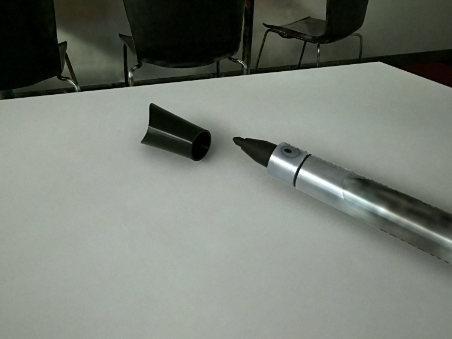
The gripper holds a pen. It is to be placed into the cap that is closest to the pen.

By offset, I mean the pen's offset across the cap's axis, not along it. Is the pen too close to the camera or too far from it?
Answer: Too far
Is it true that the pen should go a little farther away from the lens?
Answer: No
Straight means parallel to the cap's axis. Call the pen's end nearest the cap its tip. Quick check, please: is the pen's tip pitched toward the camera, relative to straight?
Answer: No
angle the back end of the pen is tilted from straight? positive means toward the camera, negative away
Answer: +2°
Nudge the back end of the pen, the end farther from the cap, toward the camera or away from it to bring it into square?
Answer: Away from it
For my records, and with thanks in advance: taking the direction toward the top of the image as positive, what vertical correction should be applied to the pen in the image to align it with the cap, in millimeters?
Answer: -8.7 mm
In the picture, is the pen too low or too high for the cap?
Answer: It's too high in the picture.
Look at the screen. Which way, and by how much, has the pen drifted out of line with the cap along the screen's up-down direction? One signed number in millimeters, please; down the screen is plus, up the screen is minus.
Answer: -8.7 mm
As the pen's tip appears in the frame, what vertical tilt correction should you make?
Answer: Tip tilted down
